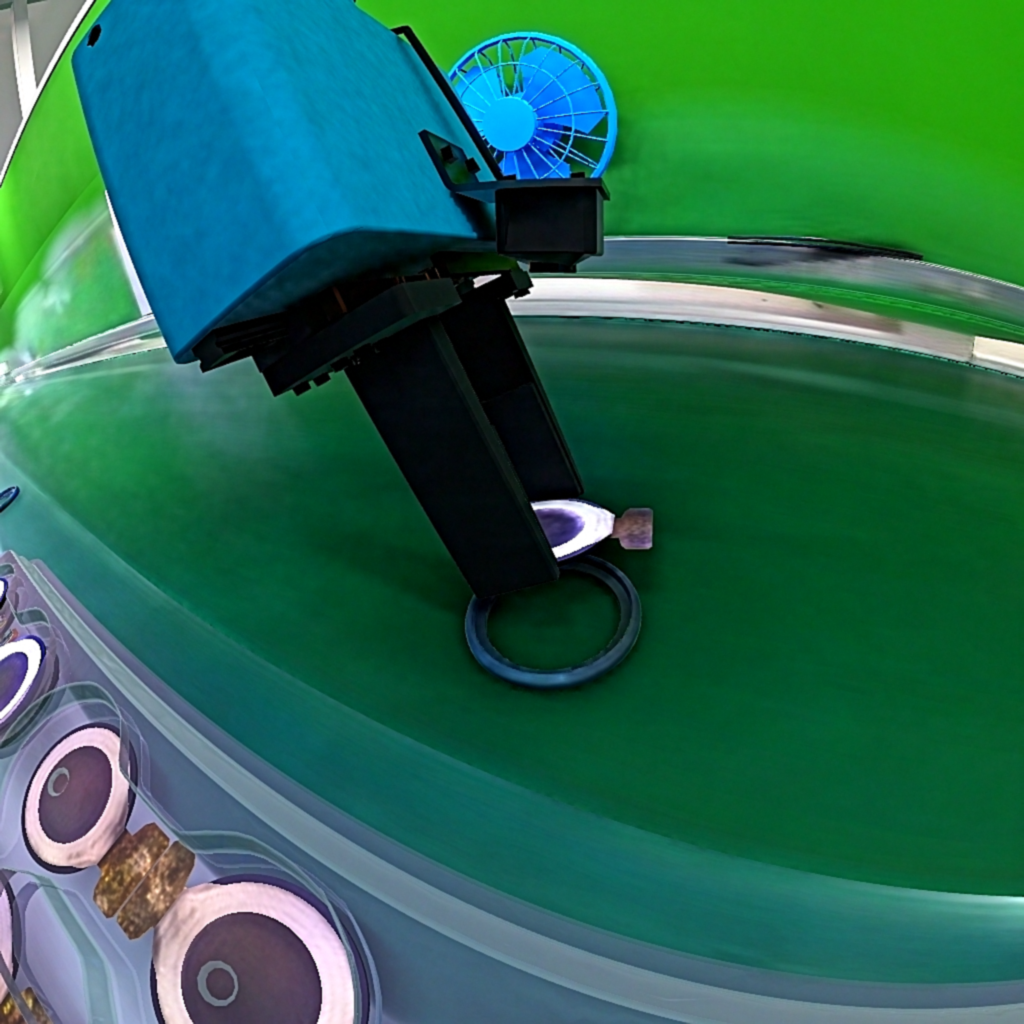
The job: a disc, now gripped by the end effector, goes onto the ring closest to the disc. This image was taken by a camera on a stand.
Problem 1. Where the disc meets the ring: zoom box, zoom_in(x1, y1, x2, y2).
zoom_in(360, 380, 730, 750)
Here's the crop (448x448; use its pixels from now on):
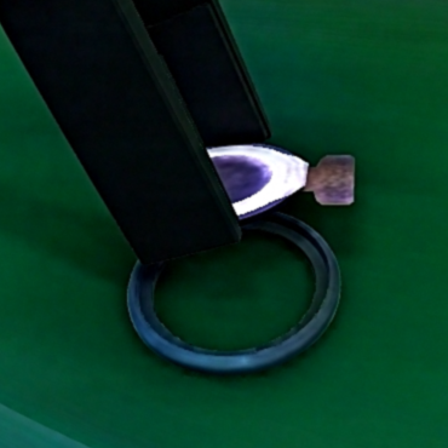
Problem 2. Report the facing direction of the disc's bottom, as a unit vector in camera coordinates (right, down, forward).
[0.19, 0.90, 0.40]
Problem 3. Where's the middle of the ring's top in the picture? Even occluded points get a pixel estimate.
(231, 275)
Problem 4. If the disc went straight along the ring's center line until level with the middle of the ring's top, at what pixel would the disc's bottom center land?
(246, 210)
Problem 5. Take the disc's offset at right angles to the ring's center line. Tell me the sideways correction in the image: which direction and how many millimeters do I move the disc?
Left, 5.6 mm
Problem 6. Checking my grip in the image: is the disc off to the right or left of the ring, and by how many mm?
Right, 5.6 mm
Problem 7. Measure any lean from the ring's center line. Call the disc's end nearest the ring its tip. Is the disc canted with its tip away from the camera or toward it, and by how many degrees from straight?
Tip toward the camera, 12.3°
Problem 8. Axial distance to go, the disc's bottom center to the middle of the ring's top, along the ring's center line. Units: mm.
7.4 mm
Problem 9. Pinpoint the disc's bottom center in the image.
(244, 188)
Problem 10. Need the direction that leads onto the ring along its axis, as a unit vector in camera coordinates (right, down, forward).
[0.15, 0.79, 0.59]
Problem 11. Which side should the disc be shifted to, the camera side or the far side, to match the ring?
The camera side, 21.8 mm.
